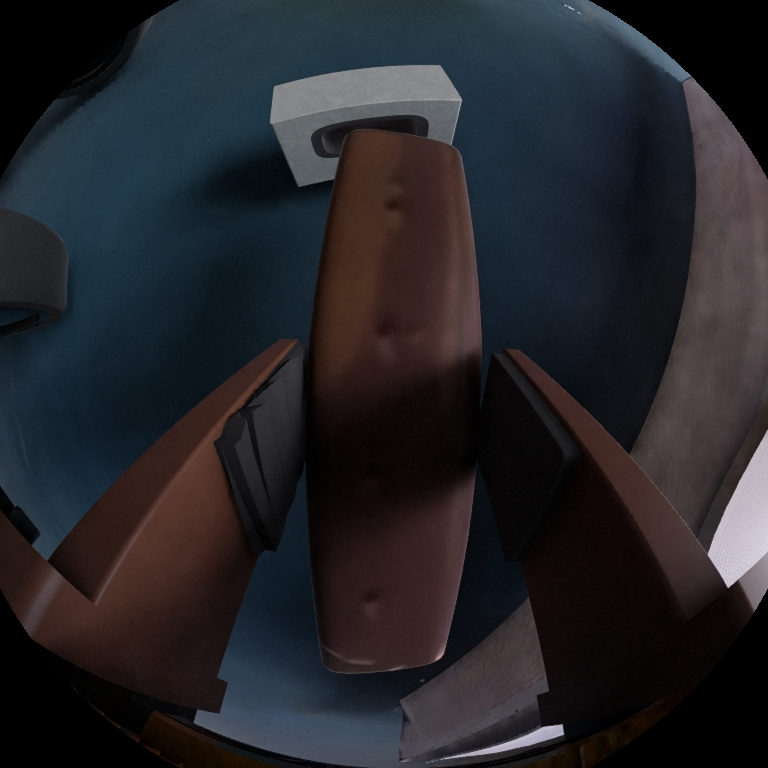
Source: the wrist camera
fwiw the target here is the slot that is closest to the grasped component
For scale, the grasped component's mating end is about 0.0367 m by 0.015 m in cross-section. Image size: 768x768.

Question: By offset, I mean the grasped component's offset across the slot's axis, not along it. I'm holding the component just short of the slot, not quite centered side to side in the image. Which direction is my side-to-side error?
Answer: Rightward.

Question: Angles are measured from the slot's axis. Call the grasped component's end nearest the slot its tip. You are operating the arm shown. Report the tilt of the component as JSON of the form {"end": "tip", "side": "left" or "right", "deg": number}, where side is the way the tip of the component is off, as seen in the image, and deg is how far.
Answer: {"end": "tip", "side": "right", "deg": 12}

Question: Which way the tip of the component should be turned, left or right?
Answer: It should be turned to the left.

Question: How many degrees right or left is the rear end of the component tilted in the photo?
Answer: 12° left.

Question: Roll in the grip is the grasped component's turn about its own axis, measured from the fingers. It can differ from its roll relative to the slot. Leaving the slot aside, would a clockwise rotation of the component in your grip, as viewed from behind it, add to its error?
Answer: Yes

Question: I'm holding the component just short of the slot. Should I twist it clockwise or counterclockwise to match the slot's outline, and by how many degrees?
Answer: Counterclockwise, 11 degrees.

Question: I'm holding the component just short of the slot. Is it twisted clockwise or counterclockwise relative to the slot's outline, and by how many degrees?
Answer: Clockwise, 11 degrees.

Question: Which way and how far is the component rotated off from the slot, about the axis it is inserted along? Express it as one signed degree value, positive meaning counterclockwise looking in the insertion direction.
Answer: -11°

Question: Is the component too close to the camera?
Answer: Yes.

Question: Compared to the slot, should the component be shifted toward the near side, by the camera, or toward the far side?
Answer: Toward the far side, 15.9 mm.
